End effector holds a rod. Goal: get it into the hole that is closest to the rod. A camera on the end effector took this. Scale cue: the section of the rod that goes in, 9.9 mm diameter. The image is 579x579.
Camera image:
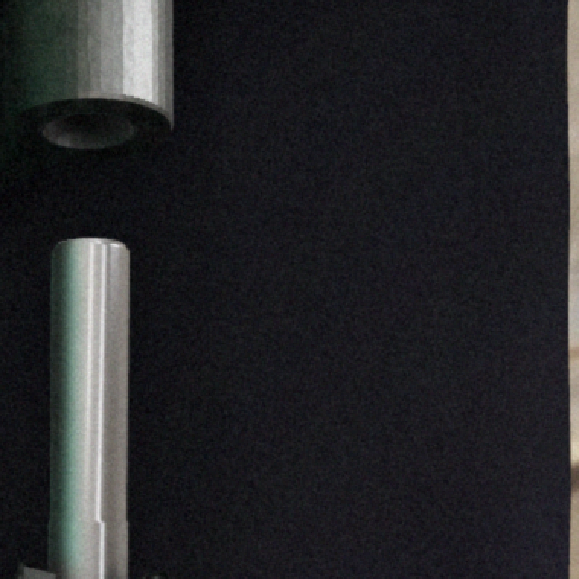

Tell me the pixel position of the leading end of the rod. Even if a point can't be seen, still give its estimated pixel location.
[90, 245]
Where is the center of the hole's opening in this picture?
[88, 132]
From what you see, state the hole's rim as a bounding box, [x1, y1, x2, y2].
[43, 114, 133, 148]
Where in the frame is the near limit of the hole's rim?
[88, 113]
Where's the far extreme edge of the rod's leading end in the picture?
[90, 253]
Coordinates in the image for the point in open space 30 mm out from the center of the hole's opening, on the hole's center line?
[89, 363]
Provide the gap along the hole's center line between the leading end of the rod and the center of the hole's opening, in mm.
16
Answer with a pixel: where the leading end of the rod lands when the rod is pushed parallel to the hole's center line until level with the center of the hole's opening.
[90, 121]
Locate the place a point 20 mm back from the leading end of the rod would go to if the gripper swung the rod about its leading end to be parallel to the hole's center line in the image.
[91, 402]
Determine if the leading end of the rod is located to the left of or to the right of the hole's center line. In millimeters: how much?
0 mm
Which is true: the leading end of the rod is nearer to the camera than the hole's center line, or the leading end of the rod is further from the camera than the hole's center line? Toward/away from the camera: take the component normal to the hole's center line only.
Nearer
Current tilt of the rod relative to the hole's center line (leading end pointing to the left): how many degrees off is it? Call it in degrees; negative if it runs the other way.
-1
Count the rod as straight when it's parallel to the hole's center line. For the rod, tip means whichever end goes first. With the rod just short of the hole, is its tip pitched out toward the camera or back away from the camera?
Out toward the camera
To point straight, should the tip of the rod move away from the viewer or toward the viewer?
away
